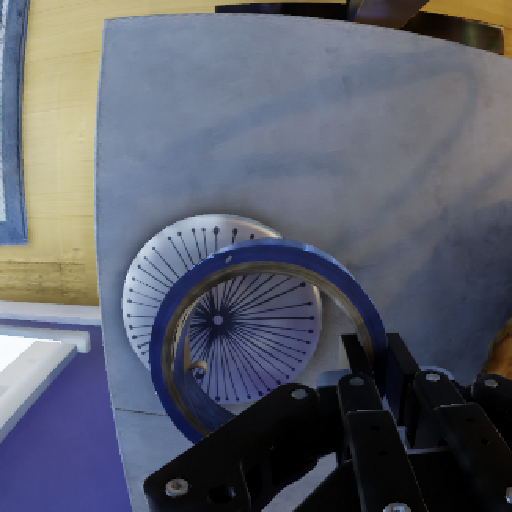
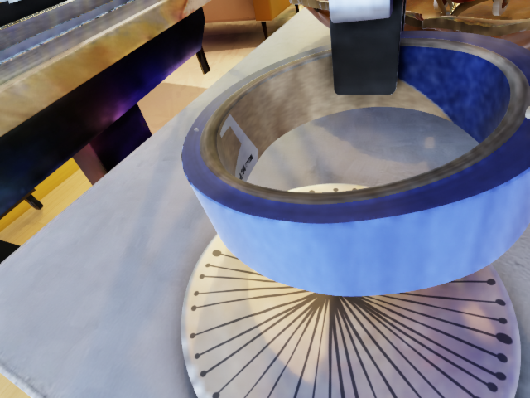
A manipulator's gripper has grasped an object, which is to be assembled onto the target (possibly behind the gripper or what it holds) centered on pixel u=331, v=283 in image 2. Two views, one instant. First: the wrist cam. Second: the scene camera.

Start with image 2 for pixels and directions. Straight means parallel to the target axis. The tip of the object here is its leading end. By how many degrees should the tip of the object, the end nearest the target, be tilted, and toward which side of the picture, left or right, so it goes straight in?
6° to the left
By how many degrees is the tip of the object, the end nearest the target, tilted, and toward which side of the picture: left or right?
6° to the right
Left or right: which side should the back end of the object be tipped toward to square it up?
Right
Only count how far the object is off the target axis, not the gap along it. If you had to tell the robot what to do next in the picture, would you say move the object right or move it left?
I'd say move it left.
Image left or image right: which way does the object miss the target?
Image right
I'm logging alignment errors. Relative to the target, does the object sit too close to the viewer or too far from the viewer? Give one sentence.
It sits too far from the viewer.
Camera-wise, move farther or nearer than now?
Nearer
